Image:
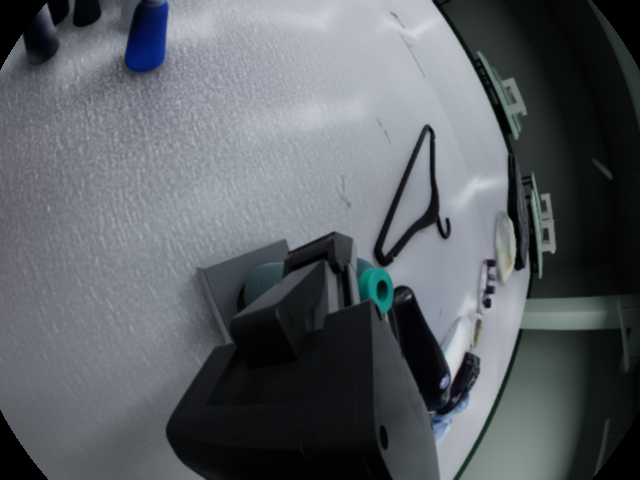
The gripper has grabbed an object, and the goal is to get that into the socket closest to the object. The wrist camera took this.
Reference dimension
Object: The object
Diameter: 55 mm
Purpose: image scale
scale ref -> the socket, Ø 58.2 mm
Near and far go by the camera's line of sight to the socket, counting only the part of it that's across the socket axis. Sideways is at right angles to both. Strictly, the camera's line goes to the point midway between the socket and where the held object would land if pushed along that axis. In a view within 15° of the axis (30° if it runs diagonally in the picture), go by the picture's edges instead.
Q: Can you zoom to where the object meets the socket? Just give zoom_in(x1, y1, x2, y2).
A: zoom_in(230, 190, 450, 410)
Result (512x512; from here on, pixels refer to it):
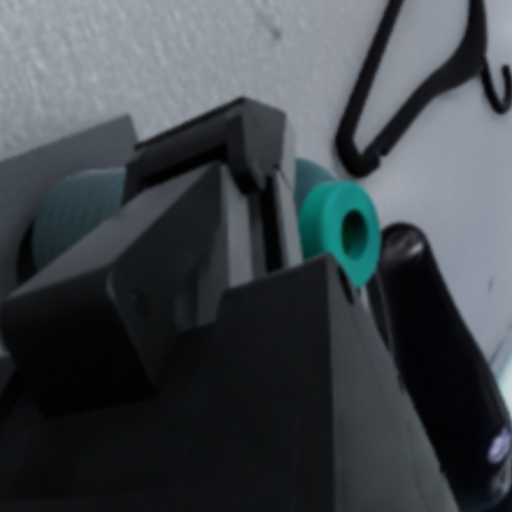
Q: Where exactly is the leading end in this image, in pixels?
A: [94, 244]
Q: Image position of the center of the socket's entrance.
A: [86, 266]
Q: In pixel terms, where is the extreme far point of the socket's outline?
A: [148, 283]
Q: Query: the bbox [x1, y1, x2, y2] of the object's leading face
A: [30, 173, 151, 315]
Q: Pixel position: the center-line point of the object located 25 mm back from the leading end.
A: [134, 244]
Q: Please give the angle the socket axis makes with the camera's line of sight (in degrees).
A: 25
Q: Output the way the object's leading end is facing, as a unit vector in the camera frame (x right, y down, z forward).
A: [-0.69, 0.18, 0.70]
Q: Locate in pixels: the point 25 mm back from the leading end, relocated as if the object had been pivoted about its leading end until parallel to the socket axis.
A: [125, 251]
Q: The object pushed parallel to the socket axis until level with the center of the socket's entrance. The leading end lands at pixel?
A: [83, 241]
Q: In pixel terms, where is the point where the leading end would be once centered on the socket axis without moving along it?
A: [97, 270]
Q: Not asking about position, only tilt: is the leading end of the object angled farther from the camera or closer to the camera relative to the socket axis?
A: Closer
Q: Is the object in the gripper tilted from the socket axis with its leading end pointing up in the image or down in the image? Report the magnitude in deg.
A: 8 degrees down
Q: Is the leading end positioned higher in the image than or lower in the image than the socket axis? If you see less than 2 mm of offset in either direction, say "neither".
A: Higher
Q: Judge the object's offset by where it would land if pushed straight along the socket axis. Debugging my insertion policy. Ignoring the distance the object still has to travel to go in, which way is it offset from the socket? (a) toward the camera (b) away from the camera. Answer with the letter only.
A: a
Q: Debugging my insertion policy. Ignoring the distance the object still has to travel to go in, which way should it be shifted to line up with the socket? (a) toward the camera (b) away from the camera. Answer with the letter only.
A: b
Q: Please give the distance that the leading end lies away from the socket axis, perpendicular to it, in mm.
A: 10.2
